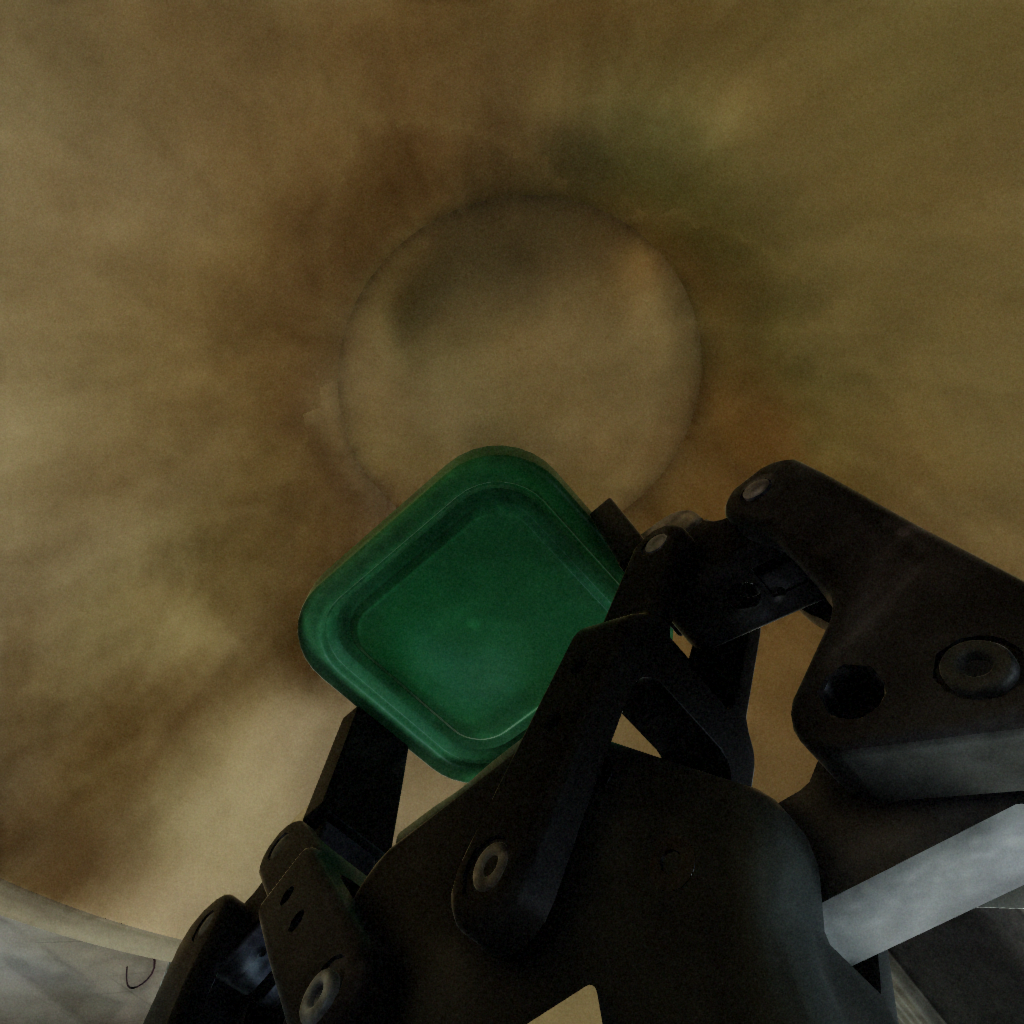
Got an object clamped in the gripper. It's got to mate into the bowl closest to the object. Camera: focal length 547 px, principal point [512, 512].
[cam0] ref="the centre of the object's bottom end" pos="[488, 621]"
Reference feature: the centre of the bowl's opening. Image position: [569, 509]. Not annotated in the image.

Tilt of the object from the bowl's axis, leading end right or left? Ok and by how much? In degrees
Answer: left, 1 degree
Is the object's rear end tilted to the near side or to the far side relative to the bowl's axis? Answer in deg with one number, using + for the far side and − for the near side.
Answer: -15
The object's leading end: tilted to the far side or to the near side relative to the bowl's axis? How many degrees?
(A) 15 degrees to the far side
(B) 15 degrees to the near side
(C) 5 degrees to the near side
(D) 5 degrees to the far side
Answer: A
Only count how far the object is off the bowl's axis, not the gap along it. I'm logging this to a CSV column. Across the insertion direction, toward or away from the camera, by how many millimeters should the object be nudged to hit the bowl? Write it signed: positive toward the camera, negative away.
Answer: 24.7
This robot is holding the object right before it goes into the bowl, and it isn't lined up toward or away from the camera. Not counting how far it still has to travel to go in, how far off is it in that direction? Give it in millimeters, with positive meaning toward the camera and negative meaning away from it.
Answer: -24.7 mm
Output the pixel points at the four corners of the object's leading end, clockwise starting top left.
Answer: [275, 614], [505, 412], [692, 627], [475, 782]
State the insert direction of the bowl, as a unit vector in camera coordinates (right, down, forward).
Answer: [-0.06, -0.56, 0.83]
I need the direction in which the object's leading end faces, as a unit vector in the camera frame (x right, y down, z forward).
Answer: [-0.04, -0.34, 0.94]
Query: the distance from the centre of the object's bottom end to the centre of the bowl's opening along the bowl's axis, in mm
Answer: 14.6 mm
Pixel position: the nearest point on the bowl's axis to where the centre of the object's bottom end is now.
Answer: [578, 541]
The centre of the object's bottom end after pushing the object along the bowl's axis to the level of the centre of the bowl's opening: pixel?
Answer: [487, 586]
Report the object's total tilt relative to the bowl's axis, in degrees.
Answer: 15 degrees
